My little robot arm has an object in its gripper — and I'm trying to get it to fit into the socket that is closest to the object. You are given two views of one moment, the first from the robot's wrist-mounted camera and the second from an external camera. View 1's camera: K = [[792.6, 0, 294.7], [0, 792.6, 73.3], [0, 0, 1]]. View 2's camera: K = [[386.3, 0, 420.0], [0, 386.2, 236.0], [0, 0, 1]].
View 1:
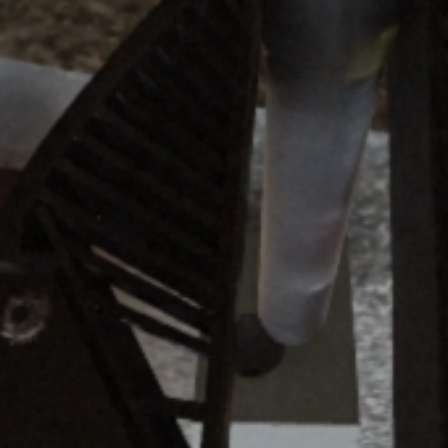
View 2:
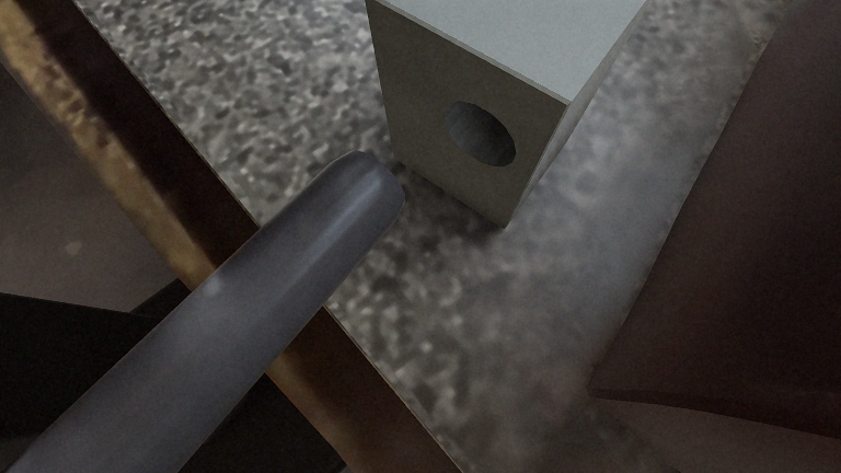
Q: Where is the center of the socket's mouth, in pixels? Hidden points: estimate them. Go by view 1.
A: (251, 344)
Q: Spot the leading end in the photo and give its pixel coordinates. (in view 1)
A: (291, 315)
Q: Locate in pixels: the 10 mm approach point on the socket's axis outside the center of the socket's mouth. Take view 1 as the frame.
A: (252, 323)
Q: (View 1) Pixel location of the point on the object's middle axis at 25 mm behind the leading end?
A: (297, 269)
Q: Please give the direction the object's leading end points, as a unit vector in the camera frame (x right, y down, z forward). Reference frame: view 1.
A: [-0.06, 0.63, 0.77]
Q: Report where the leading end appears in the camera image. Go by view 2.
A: (376, 179)
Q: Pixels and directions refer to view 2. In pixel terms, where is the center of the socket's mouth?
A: (478, 136)
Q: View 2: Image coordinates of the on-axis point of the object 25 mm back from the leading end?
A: (280, 279)
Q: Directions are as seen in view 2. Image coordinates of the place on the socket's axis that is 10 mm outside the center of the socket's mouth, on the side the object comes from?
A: (450, 171)
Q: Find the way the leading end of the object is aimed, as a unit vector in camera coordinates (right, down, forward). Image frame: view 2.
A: [0.59, -0.71, 0.37]
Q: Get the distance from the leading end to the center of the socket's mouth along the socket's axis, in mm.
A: 21.5
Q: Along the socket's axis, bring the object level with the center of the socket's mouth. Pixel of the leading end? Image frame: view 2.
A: (442, 101)
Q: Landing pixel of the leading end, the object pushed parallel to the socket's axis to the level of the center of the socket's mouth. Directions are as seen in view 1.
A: (287, 360)
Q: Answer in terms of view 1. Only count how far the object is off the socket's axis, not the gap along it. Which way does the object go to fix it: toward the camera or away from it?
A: Away from the camera, 3.8 mm.
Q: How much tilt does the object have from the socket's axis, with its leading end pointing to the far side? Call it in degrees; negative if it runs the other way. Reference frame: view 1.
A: +8
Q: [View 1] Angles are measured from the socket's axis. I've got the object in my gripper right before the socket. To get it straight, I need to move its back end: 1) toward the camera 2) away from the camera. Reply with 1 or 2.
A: 2
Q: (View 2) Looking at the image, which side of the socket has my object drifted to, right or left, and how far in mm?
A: Left, 10.1 mm
